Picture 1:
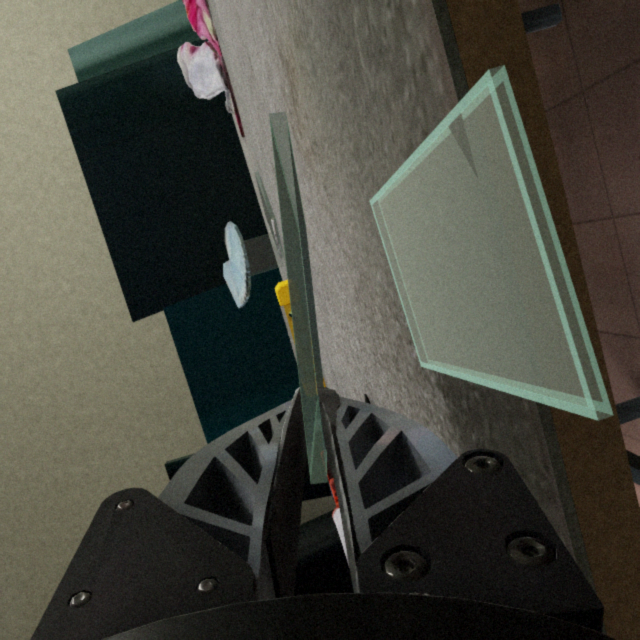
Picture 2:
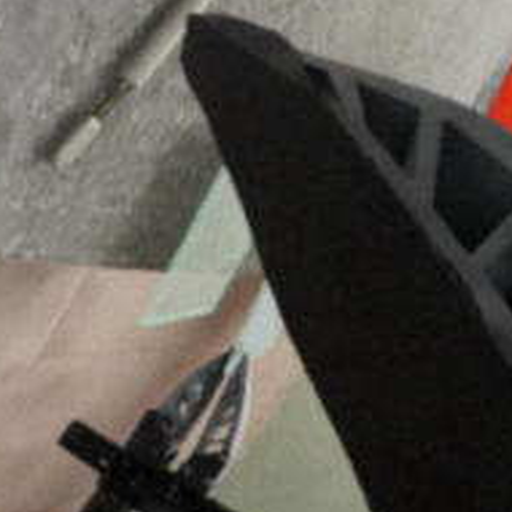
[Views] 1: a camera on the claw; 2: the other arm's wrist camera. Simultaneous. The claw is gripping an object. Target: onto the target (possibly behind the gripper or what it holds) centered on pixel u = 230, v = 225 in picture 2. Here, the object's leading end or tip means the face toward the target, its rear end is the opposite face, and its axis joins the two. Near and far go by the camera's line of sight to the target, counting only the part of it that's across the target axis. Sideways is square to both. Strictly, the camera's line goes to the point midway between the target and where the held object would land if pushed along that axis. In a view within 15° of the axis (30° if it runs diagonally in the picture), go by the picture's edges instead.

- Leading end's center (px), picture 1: (312, 309)
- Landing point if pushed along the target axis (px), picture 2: (236, 216)
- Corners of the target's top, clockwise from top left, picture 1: (492, 62), (598, 422), (420, 366), (369, 200)

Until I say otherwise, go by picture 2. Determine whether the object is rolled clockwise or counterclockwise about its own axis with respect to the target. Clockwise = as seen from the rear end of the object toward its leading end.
Counterclockwise
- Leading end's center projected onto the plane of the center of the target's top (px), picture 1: (436, 270)
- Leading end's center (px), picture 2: (292, 253)
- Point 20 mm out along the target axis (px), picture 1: (391, 287)
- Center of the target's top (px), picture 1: (442, 271)

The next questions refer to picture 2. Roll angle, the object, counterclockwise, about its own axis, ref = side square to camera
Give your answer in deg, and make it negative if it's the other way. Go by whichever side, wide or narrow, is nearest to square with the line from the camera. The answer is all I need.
15

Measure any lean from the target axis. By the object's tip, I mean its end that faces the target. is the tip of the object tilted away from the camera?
no

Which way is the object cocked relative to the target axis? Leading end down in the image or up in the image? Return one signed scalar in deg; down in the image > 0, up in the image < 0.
9

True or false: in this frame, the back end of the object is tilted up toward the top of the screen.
True
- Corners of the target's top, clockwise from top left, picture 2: (252, 116), (310, 125), (210, 315), (141, 327)
